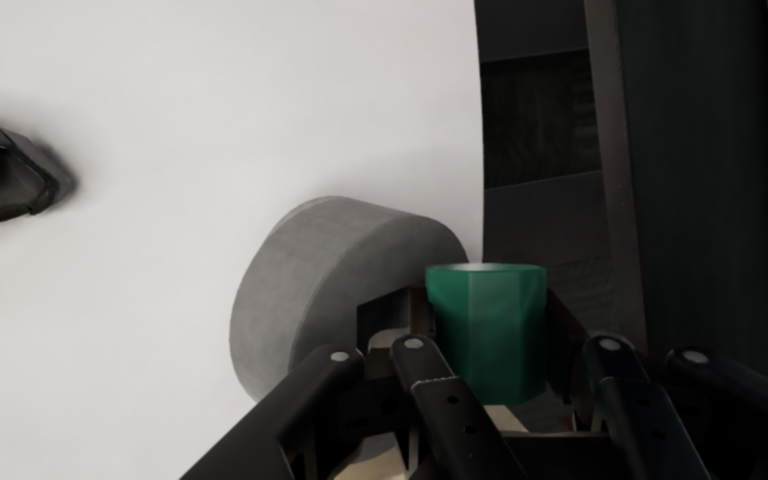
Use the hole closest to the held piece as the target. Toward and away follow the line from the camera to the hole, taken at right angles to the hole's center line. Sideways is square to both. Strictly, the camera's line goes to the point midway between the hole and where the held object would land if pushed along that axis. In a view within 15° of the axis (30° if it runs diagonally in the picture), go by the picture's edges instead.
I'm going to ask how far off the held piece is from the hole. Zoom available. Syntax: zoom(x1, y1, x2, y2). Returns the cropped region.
zoom(300, 160, 610, 470)
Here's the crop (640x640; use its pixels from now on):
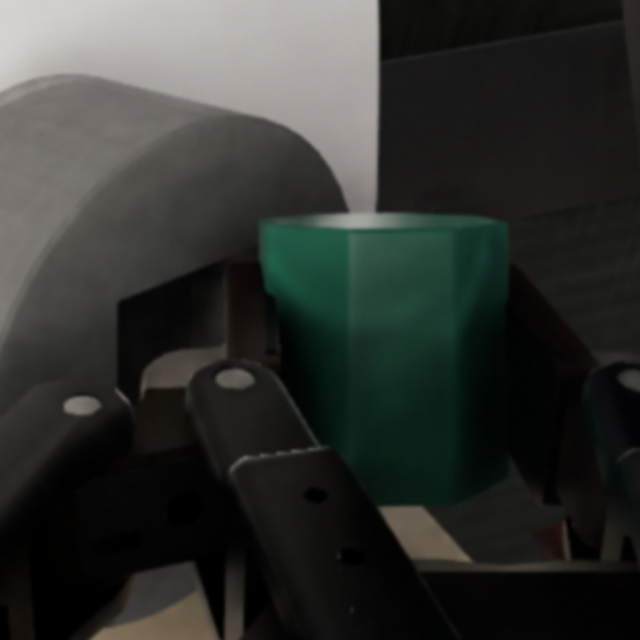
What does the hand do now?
Swing the held piece's tail end 11° down in the image and 6° away from the camera, pivoting on its leading end. Roll it 12° counterclockwise, as seen from its tail end. Shift the held piece 13.5 mm down in the image and 4.3 mm towards the camera. Then push it straight in.
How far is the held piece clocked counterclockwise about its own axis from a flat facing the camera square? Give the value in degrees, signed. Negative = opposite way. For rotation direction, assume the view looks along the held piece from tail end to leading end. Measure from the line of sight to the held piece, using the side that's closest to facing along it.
12
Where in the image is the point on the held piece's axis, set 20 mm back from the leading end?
[385, 344]
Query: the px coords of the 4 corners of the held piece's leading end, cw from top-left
[251, 217], [319, 213], [321, 434], [253, 455]
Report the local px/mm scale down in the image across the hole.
5.8
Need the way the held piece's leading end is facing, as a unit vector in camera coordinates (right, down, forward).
[-0.69, 0.01, 0.72]
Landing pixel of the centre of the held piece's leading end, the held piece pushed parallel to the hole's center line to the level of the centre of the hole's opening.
[246, 312]
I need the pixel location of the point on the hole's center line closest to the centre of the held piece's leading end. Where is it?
[242, 396]
